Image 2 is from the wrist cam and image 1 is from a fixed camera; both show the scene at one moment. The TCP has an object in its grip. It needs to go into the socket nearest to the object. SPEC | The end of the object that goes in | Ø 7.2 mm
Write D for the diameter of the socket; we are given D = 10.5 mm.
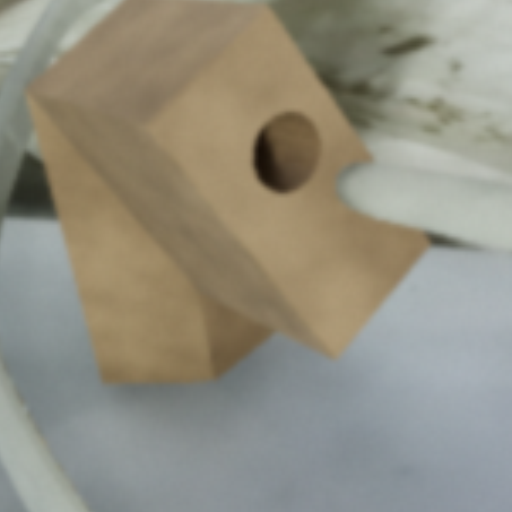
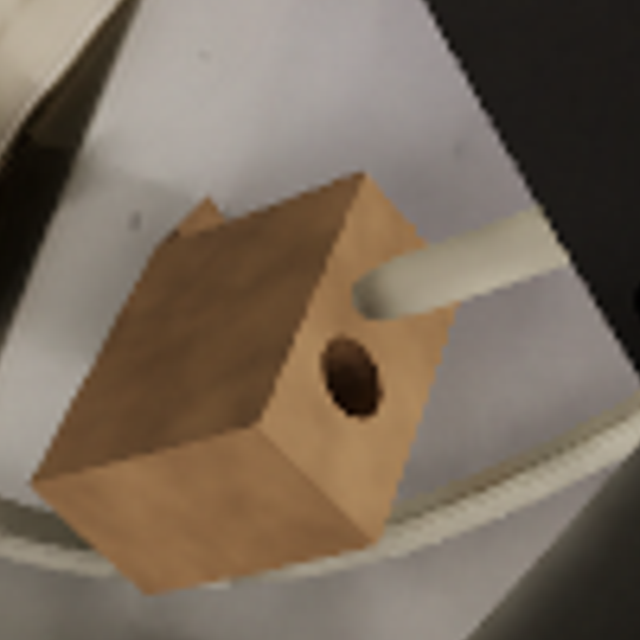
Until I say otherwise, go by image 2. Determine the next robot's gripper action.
Tilt the object's rear end 3° further from the camera, pivoting on its leading end. Shift the object 8 mm toward the bottom of the picture and 5 mm nearer to the camera. Then guide it straight in.
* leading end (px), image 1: [345, 183]
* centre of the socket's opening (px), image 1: [287, 152]
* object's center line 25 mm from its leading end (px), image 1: [476, 209]
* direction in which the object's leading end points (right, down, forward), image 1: [-0.60, -0.04, 0.80]
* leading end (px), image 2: [359, 301]
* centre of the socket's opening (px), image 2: [352, 377]
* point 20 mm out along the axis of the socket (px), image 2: [490, 333]
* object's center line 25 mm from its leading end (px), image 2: [524, 245]
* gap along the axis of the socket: 1 mm
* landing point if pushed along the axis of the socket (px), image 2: [353, 303]
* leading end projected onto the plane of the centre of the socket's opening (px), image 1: [341, 181]

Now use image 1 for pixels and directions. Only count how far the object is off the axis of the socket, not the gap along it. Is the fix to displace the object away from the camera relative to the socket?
No
